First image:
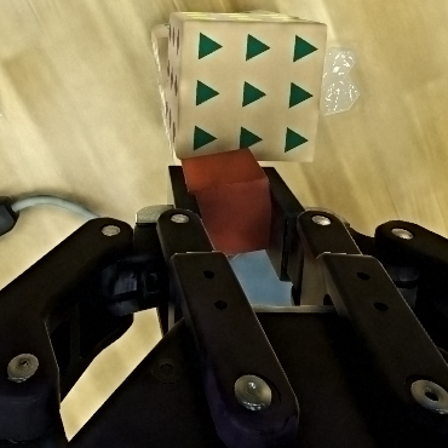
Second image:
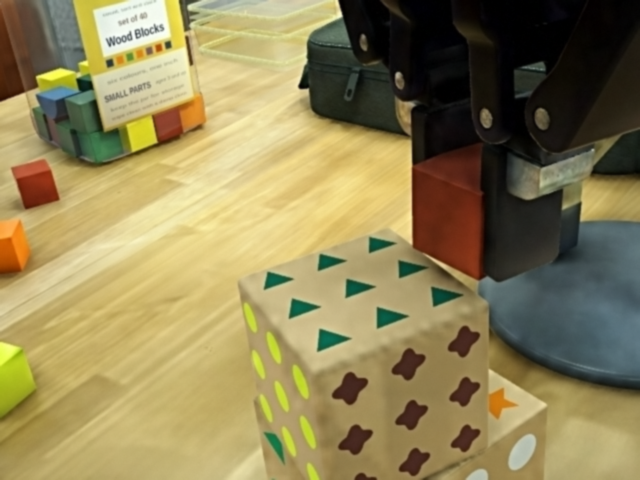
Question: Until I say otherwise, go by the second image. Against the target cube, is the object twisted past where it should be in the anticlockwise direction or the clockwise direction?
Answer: anticlockwise

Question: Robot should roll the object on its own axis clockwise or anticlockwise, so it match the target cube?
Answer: clockwise

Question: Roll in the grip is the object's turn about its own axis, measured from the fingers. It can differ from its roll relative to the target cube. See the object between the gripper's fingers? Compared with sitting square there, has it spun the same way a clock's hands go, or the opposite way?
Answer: It has spun the opposite way to a clock's hands, by 11°.

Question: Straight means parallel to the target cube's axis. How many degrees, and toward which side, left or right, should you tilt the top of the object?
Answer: 2 degrees, left

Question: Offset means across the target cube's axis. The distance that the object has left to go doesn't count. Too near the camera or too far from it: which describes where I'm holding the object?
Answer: Too far from it.

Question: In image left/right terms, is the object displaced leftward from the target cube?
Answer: No

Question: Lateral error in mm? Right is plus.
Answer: 34 mm
